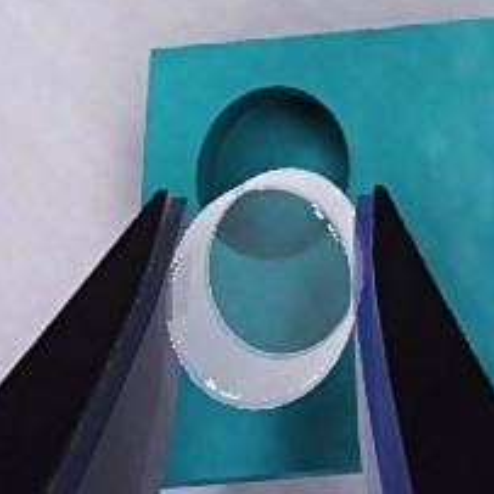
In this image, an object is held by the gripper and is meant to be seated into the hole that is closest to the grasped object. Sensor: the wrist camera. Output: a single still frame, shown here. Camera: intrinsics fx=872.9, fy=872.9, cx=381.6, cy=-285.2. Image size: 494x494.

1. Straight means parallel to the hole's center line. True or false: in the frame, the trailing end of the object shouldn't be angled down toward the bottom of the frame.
True
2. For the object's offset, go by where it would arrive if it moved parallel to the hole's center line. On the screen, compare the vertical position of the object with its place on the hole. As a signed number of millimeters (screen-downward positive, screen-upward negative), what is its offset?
+11 mm
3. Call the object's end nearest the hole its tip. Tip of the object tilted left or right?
Left
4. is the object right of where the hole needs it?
yes
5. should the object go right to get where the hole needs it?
no
